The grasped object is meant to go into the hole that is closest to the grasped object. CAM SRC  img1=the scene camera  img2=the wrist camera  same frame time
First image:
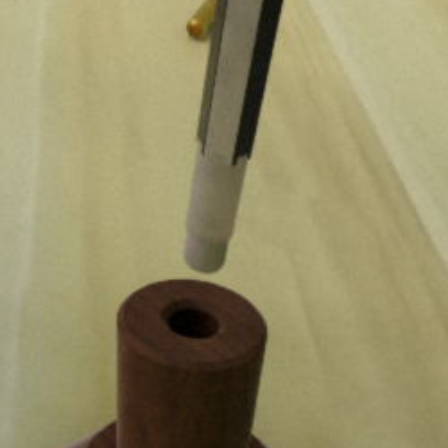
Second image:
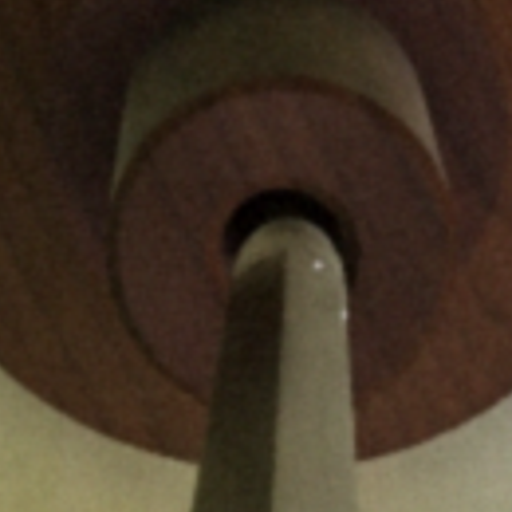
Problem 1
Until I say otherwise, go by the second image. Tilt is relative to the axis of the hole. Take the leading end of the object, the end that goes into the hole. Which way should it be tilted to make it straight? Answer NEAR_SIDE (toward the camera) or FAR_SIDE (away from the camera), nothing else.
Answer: NEAR_SIDE
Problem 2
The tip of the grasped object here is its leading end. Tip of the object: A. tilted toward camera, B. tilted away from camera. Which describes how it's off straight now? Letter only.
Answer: B
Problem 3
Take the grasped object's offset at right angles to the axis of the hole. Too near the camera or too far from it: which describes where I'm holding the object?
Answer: Too near the camera.
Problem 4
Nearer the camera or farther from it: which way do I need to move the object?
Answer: Farther from it.
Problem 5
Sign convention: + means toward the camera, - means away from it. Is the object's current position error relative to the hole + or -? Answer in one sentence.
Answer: The error is +.
